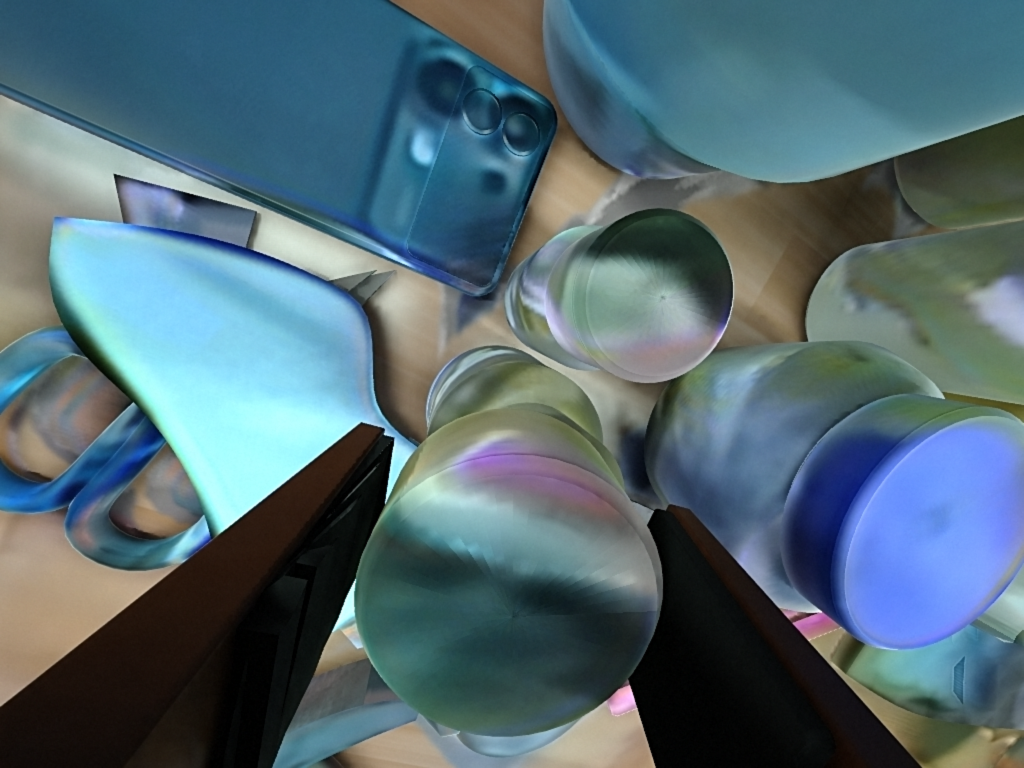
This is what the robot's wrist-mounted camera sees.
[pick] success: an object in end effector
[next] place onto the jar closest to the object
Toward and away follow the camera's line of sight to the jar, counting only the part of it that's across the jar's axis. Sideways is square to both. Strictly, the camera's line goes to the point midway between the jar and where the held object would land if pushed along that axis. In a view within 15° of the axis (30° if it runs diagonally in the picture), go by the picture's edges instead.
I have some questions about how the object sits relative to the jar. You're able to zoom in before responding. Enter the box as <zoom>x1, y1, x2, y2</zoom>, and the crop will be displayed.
<zoom>210, 278, 700, 768</zoom>
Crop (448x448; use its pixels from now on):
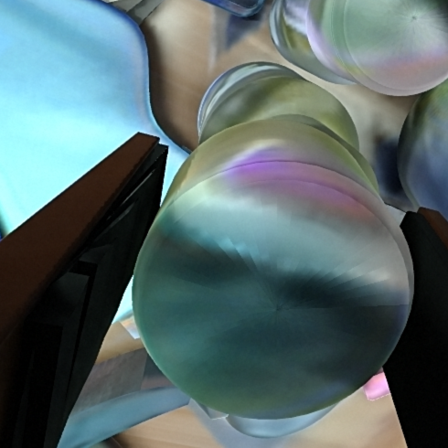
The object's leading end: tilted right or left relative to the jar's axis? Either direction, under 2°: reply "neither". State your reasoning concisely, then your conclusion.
Leading end at (270, 224)
20 mm back along its center line: (274, 295)
If it were straight, that would be at (291, 293)
The difference has a component of 17.2 px left
At about 6.21 px/mm, that's 17.2 / 6.21 = 2.8 mm
Its tail end leans asin(2.8 / 20) = 8° that way, so its leading end points right
So: right
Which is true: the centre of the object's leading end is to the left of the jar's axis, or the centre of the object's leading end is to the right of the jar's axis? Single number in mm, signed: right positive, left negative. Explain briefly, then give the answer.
Leading end at (270, 224), jar at (309, 207)
Gap along the axis ≈ 7.3 mm
Pushed straight on, it lands at (264, 208)
Its miss has a component of 41.2 px left
Scale that way ≈ 4.08 px/mm
Offset = 41.2 / 4.08 = 10.1 mm
So: -10.1
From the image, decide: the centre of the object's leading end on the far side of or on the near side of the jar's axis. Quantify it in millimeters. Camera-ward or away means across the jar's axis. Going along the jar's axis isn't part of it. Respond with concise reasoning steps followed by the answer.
Leading end at (270, 224), jar at (309, 207)
Gap along the axis ≈ 7.3 mm
Pushed straight on, it lands at (264, 208)
Its miss has a component of 18.8 px to the near side
Scale that way ≈ 3.6 px/mm
Offset = 18.8 / 3.6 = 5.2 mm
So: 5.2 mm to the near side
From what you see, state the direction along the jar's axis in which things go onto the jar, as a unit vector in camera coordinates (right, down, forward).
[-0.19, -0.19, 0.96]
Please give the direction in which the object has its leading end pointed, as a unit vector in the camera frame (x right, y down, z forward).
[-0.05, -0.21, 0.98]
